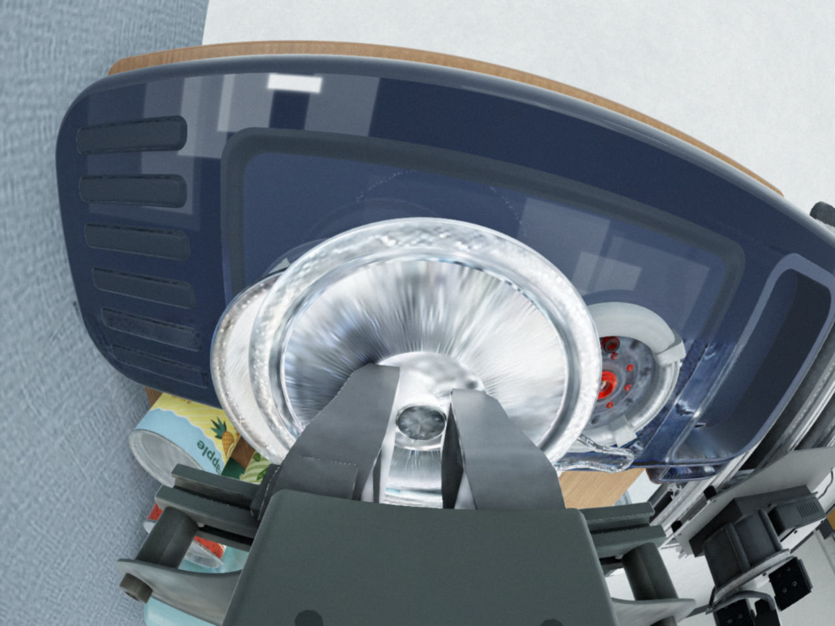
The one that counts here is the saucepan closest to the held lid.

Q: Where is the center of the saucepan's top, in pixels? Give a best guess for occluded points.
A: (348, 410)

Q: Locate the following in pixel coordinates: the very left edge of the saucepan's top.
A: (209, 375)

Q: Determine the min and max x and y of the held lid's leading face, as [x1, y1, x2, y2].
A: [275, 247, 574, 490]

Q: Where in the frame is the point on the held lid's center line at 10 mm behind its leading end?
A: (421, 422)

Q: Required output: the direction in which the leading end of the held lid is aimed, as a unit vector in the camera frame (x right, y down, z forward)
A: [0.05, -0.44, 0.90]

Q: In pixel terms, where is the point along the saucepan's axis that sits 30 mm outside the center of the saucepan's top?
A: (326, 486)

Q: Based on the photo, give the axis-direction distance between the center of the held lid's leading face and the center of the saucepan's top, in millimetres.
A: 5.7 mm

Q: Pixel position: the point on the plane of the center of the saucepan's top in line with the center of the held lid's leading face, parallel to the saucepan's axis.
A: (423, 385)

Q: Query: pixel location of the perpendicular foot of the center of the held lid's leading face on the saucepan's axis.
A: (344, 423)

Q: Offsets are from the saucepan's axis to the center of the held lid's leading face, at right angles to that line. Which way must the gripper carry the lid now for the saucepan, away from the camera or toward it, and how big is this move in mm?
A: Away from the camera, 16.4 mm.

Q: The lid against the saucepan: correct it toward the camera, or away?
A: away

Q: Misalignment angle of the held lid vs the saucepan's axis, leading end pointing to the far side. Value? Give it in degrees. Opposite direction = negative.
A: 3
